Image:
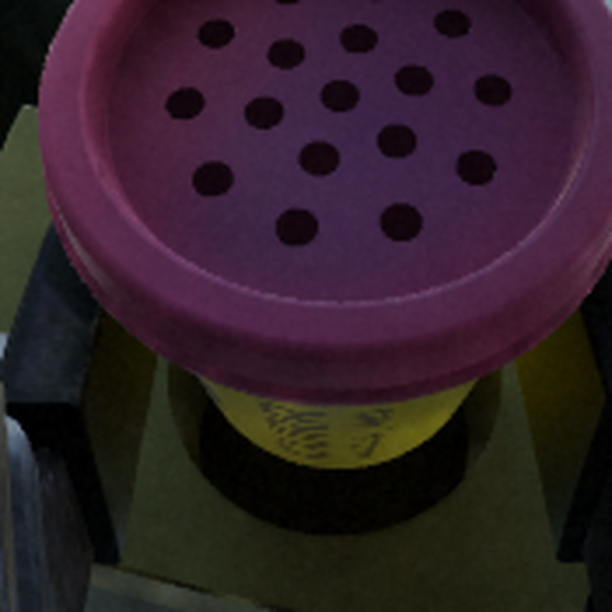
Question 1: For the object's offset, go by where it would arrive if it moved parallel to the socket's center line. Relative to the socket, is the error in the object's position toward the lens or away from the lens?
Away from the lens
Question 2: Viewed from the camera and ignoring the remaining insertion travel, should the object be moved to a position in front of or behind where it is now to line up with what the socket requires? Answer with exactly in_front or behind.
in_front
